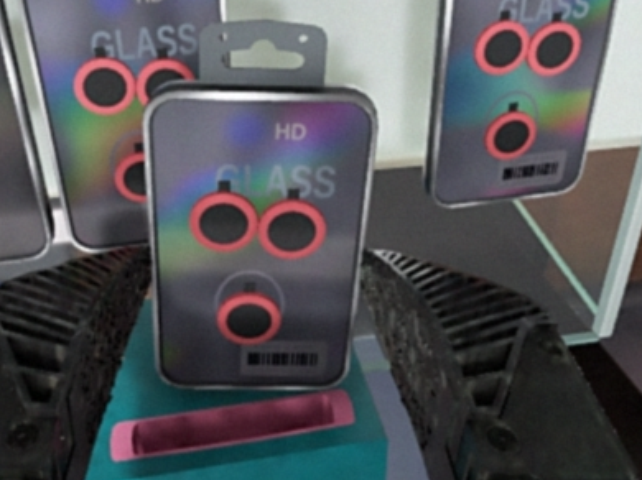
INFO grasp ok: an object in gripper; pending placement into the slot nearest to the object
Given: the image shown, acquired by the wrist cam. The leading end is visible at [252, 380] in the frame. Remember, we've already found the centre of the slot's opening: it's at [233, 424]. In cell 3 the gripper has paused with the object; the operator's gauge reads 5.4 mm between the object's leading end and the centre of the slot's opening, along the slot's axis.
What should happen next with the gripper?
Tilt the object's rear end 5 degrees left, pivoting on its leading end. Roll it 7 degrees counterclockwise, as seen from its rear end. Shift the object 6.2 mm left and 10.0 mm closer to the camera. Then push it straight in.

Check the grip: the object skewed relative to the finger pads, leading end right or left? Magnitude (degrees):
0 degrees
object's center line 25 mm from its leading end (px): [254, 313]
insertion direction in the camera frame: [0.05, 0.89, 0.46]
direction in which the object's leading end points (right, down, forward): [-0.03, 0.90, 0.43]
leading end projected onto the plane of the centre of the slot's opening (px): [252, 393]
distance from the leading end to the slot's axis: 11.8 mm
